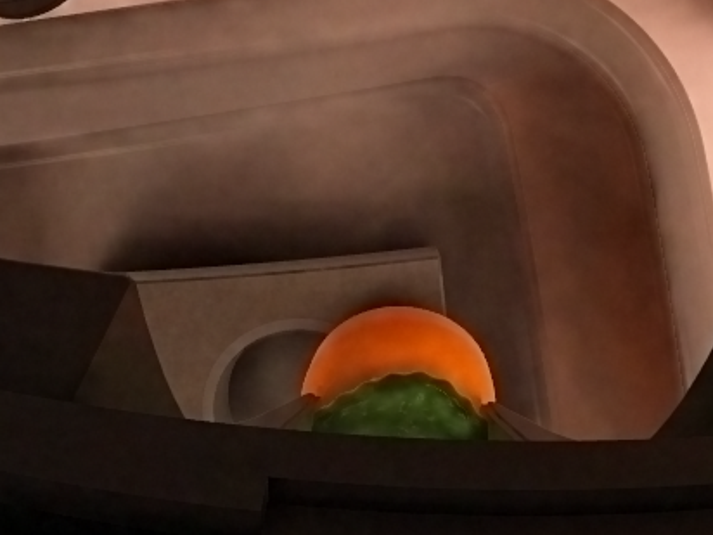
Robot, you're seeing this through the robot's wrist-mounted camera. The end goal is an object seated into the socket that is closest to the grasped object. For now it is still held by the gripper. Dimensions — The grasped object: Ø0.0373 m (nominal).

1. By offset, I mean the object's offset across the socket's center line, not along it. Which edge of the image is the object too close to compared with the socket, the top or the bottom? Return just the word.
top

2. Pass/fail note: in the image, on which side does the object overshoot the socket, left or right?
Right

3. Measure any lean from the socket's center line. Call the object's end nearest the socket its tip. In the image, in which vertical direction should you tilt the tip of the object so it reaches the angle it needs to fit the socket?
Down
